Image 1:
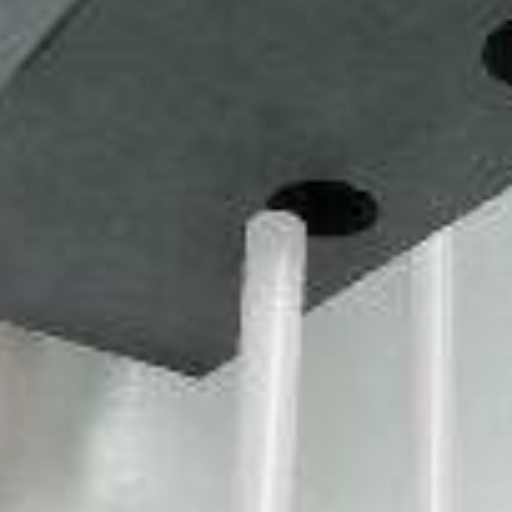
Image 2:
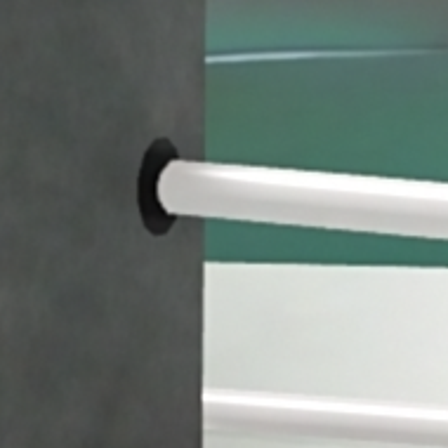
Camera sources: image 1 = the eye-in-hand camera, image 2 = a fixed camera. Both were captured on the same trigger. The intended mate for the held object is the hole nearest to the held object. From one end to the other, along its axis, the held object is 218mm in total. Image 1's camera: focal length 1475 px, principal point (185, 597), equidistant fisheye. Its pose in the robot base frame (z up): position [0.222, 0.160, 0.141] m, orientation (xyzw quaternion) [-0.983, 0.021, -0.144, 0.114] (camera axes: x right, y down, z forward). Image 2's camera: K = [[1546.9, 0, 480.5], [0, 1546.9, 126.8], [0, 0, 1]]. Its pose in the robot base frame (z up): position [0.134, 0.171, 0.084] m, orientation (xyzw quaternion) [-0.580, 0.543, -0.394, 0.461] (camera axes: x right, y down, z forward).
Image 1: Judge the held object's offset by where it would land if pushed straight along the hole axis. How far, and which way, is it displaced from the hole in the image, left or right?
3.7 mm left
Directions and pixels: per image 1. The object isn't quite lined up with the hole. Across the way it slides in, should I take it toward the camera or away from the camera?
away
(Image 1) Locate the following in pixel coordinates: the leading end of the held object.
(276, 219)
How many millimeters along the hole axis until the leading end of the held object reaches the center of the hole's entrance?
2.9 mm
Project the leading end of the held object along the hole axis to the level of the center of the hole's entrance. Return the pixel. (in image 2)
(137, 184)
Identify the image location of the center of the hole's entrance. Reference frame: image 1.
(323, 209)
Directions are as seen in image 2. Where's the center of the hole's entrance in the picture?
(160, 186)
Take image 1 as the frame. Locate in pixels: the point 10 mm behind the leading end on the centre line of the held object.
(270, 336)
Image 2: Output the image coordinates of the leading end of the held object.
(166, 186)
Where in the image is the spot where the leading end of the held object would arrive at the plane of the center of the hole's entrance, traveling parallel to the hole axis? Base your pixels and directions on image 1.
(278, 188)
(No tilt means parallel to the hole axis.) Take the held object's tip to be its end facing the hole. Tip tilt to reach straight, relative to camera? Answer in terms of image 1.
3° away from the camera.
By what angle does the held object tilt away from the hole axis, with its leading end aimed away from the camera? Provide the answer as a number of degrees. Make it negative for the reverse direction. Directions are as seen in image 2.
-2
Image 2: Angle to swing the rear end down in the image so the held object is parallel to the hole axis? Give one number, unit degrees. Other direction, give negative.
-3
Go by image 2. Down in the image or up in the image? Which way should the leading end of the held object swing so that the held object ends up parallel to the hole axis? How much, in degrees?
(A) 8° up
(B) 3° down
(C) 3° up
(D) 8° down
B
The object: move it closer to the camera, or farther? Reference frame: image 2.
Farther
